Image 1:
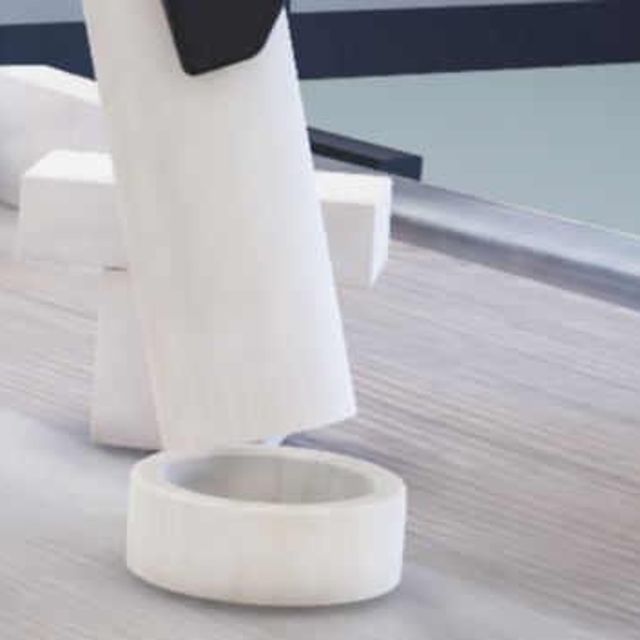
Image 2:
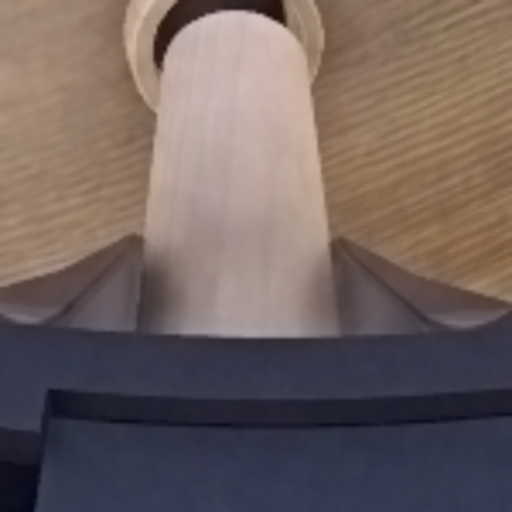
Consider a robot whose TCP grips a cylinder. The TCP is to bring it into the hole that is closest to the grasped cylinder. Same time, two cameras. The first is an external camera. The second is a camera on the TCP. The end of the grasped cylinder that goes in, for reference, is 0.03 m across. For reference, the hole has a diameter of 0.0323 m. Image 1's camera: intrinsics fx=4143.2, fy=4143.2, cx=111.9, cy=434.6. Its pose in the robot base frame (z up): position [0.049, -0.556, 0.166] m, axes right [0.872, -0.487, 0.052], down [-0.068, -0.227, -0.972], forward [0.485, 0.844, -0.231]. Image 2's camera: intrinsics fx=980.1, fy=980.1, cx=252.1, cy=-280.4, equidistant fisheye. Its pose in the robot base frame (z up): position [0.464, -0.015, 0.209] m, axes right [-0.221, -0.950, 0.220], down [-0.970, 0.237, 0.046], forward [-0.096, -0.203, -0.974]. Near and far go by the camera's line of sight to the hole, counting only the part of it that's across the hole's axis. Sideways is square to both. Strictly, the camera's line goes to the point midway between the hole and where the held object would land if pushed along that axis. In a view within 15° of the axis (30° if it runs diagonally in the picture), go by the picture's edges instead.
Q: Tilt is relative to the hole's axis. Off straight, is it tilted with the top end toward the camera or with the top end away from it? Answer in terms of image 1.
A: Top away
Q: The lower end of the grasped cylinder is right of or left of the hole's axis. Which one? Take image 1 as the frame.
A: left
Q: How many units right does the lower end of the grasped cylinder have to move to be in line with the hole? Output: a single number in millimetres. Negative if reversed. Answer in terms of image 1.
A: 1.8
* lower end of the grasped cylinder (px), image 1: [260, 430]
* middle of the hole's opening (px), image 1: [269, 475]
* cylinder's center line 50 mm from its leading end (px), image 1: [200, 107]
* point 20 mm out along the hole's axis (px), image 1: [277, 347]
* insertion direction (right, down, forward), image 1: [-0.05, 0.97, 0.23]
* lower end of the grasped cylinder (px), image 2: [235, 71]
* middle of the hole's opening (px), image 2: [229, 51]
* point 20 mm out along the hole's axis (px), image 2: [249, 88]
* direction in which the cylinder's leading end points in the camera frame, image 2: [-0.02, -0.23, 0.97]
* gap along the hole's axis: 7.0 mm
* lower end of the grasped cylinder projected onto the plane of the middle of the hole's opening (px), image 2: [228, 59]
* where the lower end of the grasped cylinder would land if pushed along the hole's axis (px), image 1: [257, 475]
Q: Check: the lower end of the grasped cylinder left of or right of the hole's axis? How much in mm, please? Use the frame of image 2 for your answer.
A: left, 0.9 mm
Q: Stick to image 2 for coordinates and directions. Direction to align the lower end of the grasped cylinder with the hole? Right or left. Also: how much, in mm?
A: right, 0.9 mm
